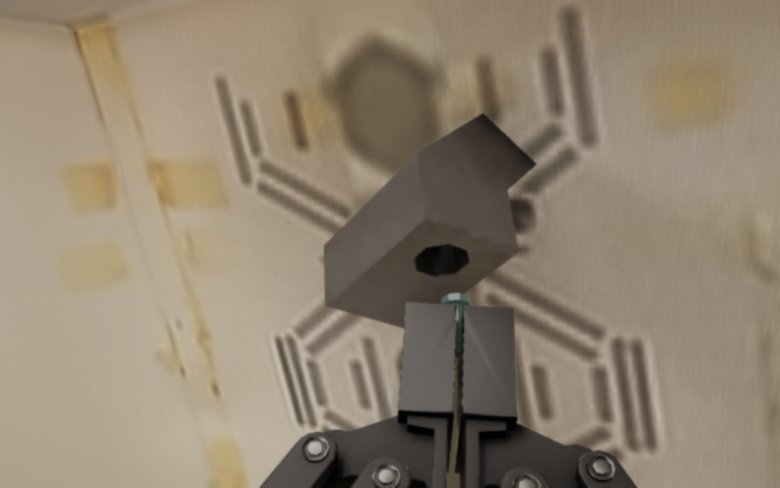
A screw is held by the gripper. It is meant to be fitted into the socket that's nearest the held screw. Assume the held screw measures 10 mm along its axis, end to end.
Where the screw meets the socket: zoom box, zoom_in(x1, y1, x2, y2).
zoom_in(360, 190, 550, 380)
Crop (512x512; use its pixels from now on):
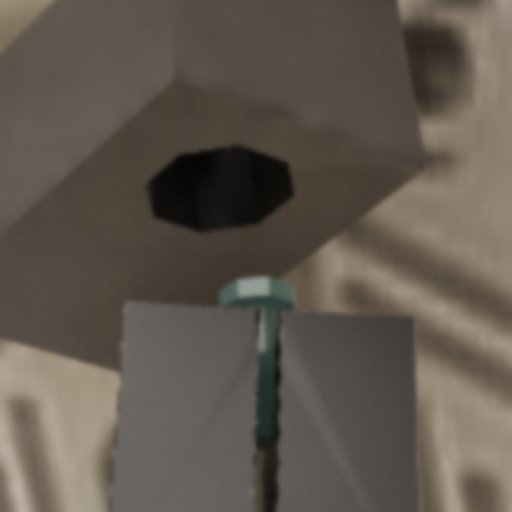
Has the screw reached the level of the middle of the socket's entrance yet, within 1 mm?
no
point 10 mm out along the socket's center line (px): [235, 328]
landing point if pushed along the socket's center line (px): [245, 190]
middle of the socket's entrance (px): [219, 190]
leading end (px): [257, 288]
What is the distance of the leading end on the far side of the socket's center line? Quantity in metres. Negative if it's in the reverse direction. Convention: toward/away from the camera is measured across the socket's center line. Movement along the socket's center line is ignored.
+0.0003
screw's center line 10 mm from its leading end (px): [264, 442]
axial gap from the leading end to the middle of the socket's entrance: 0.0072 m
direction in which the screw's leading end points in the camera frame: [0.00, -0.87, 0.50]
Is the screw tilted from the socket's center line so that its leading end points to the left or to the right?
right
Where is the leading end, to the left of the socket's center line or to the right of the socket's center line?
right
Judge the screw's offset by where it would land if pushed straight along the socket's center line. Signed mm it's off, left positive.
-1.6 mm
